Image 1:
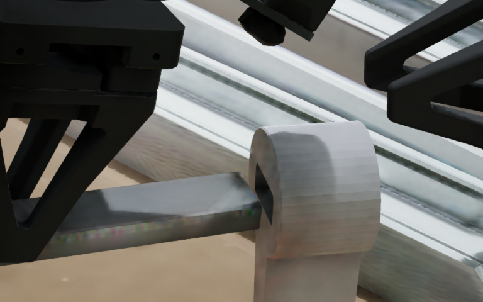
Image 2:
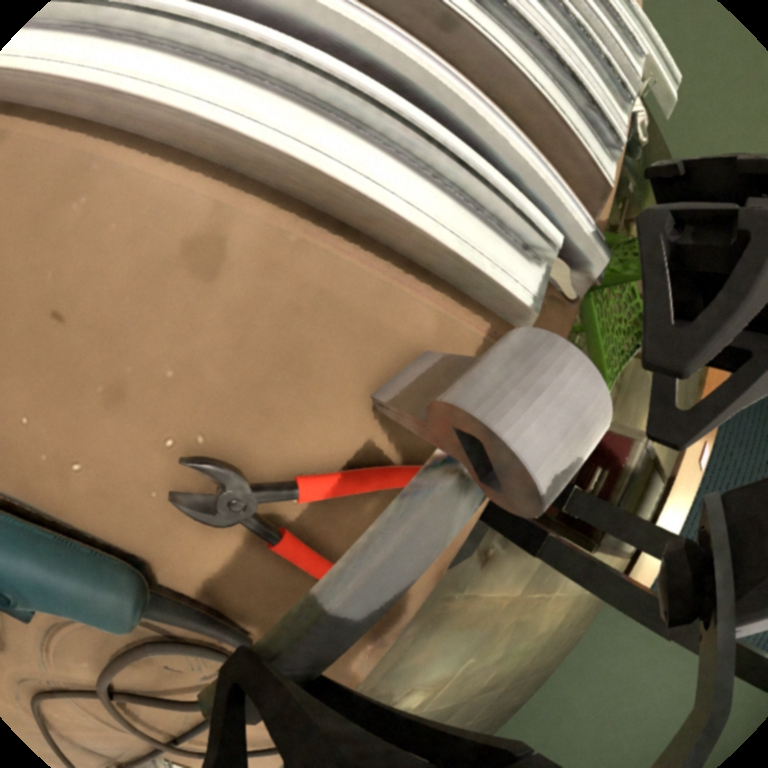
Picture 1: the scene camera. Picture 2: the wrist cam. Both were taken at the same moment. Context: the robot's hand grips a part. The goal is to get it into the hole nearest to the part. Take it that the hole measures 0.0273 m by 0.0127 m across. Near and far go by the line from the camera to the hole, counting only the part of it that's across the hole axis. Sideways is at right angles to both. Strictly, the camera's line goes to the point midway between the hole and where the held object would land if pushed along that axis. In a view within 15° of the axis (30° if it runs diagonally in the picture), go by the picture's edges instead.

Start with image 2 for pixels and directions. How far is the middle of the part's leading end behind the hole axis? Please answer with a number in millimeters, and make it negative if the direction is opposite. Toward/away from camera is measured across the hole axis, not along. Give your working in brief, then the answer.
Image 2: leading end at (465, 475), hole at (480, 463)
Image 1: leading end at (249, 198), hole at (264, 193)
Let g be the gap along the axis, d the offset away from image 2's camera, and s the offset downward in image 2
s ≈ -0.7 mm
In image 2 it looks 5.9 mm out along the axis: 0.95 g + 0.32 d = 5.9
In image 1 it looks 1.7 mm across the axis (down is positive): 0.96 d - 0.27 s = 1.7
Solving: g = 5.7 mm, d = 1.6 mm
So: +1.6
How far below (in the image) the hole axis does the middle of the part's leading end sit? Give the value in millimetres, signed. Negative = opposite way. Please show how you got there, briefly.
Leading end at (465, 475), hole at (480, 463)
Gap along the axis ≈ 5.7 mm
Pushed straight in, it lands at (477, 462)
Its miss has a component of 2.2 px toward the top of the picture
Scale that way ≈ 3.19 px/mm
Offset = 2.2 / 3.19 = 0.7 mm
So: -0.7
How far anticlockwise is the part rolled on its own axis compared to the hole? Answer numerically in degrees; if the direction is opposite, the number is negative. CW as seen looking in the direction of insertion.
-6
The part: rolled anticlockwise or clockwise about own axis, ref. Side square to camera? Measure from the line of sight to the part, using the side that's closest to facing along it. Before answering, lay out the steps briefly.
Across its leading end, its midline runs from (454, 468) to (476, 482)
Square to the camera, that would run from (452, 465) to (477, 485)
So it's rolled about 36° anticlockwise
So: anticlockwise
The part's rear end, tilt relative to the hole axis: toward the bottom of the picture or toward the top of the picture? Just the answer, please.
down
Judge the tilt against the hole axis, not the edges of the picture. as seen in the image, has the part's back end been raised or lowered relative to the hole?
it's been lowered.
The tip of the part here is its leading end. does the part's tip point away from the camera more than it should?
no
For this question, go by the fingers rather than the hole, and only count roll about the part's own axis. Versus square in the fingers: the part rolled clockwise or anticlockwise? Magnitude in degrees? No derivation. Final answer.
clockwise, 9 degrees
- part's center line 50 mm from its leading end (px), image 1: (122, 215)
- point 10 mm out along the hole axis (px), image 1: (237, 195)
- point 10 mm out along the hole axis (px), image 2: (457, 485)
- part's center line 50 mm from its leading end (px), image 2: (356, 597)
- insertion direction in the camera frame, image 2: [0.75, -0.60, 0.26]
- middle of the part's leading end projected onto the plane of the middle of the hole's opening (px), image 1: (264, 197)
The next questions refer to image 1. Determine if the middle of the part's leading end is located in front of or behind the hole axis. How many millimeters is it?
behind, 0.2 mm
